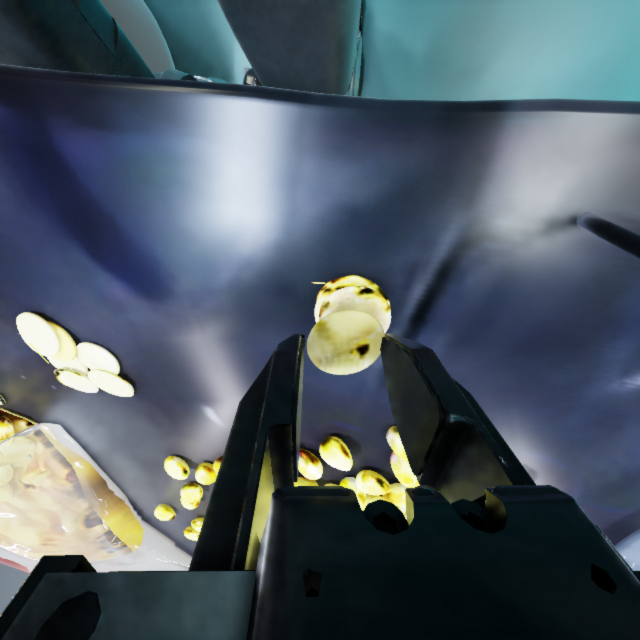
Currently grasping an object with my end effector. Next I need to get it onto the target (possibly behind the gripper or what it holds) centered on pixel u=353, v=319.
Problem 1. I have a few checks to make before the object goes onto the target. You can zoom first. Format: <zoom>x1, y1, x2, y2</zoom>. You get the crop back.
<zoom>270, 240, 410, 380</zoom>
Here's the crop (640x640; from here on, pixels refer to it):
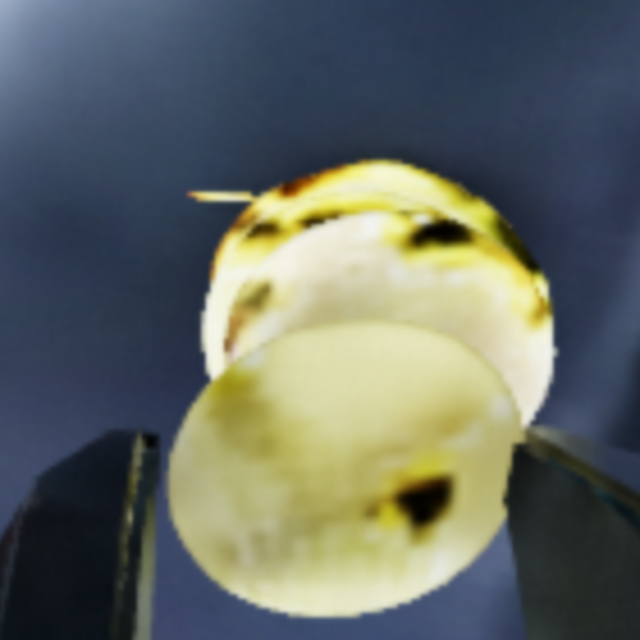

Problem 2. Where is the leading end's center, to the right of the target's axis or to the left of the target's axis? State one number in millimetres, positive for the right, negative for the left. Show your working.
Leading end at [343, 464], target at [381, 361]
Gap along the axis ≈ 15.7 mm
Pushed straight on, it lands at [358, 372]
Its miss has a component of 21.5 px to the left
Scale that way ≈ 9.76 px/mm
Offset = 21.5 / 9.76 = 2.2 mm
Answer: -2.2

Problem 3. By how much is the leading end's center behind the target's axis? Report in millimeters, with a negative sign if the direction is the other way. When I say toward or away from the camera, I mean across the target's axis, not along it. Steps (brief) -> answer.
Leading end at [343, 464], target at [381, 361]
Gap along the axis ≈ 15.7 mm
Pushed straight on, it lands at [358, 372]
Its miss has a component of 13.8 px away from the viewer
Scale that way ≈ 8.13 px/mm
Offset = 13.8 / 8.13 = 1.7 mm
Answer: +1.7

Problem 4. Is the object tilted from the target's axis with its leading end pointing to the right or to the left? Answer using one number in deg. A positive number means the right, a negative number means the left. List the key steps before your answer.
Leading end at [343, 464]
10 mm back along its center line: [367, 533]
If it were straight, that would be at [332, 535]
The difference has a component of 34.1 px to the right
At about 11.8 px/mm, that's 34.1 / 11.8 = 2.9 mm
Its back end leans asin(2.9 / 10) = 17° that way, so its leading end points to the left
Answer: -17
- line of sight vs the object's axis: 38 degrees
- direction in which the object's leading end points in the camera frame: [-0.12, -0.52, 0.85]
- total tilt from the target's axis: 17 degrees
